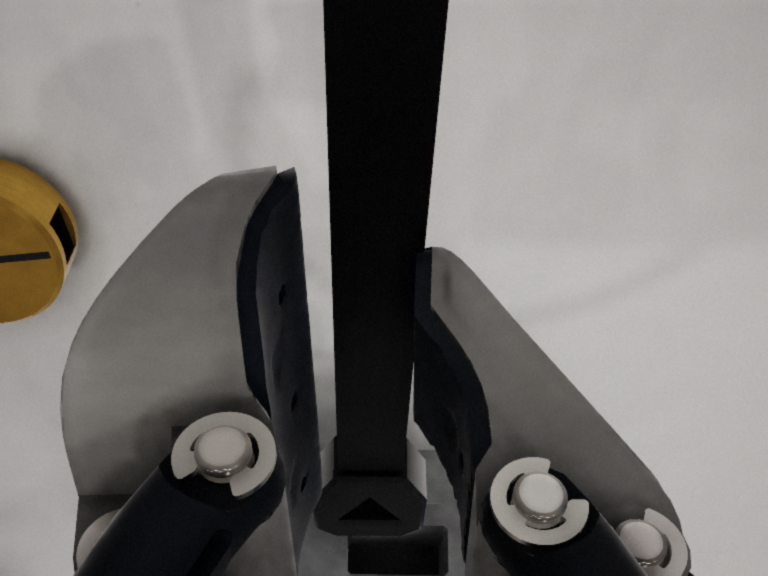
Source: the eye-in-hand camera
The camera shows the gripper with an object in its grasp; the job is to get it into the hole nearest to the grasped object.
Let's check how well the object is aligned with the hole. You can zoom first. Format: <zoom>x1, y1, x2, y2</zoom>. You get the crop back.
<zoom>130, 186, 520, 576</zoom>
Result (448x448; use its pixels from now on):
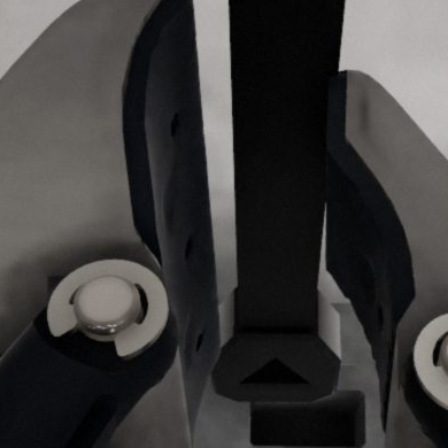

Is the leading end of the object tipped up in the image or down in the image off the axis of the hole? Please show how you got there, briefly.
Leading end at (274, 377)
50 mm back along its center line: (278, 237)
If it were straight, that would be at (280, 301)
The difference has a component of 66.6 px up in the image
At about 6.78 px/mm, that's 66.6 / 6.78 = 9.8 mm
Its back end leans asin(9.8 / 50) = 11° that way, so its leading end points down in the image
Answer: Down

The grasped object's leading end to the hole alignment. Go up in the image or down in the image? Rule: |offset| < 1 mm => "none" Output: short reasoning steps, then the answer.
Leading end at (274, 377), hole at (307, 417)
Gap along the axis ≈ 22.4 mm
Pushed straight in, it lands at (272, 400)
Its miss has a component of 16.9 px up in the image
Scale that way ≈ 5.08 px/mm
Offset = 16.9 / 5.08 = 3.3 mm
Answer: Down

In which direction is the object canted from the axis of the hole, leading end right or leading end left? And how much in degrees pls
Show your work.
Leading end at (274, 377)
50 mm back along its center line: (278, 237)
If it were straight, that would be at (280, 301)
The difference has a component of 2.3 px left
At about 7.04 px/mm, that's 2.3 / 7.04 = 0.3 mm
Its back end leans asin(0.3 / 50) = 0° that way
Answer: 0 deg

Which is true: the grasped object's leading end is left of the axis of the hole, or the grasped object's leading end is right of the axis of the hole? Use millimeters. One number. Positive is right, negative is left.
-7.2

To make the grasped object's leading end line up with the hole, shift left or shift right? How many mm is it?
Right, 7.2 mm

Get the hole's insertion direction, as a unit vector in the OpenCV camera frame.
[-0.03, 0.43, 0.90]
